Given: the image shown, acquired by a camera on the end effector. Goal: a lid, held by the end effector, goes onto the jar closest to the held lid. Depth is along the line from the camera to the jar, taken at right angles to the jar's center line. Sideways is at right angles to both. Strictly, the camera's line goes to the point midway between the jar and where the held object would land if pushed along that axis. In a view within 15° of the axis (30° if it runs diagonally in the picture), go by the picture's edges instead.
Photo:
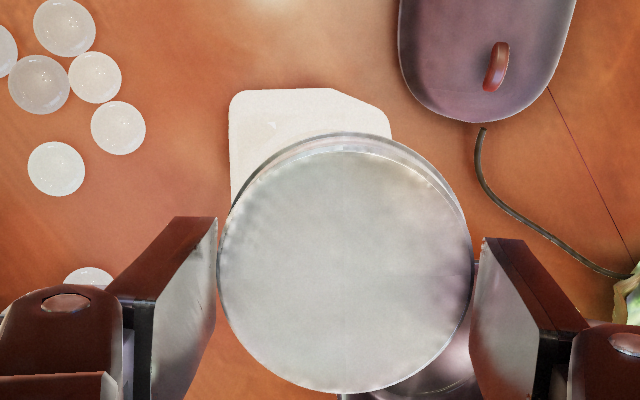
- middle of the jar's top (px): [325, 211]
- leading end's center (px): [344, 254]
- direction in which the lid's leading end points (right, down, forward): [0.04, -0.24, 0.97]
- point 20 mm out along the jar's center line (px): [340, 236]
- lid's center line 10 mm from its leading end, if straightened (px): [355, 273]
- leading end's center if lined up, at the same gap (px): [355, 263]
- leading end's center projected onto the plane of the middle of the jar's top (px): [317, 204]
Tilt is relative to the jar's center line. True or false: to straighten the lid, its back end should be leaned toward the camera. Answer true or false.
false
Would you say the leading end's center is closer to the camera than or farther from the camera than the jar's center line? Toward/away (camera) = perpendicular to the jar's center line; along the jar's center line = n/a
closer
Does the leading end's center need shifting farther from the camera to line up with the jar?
yes
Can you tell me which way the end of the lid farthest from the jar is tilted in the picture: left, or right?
Left
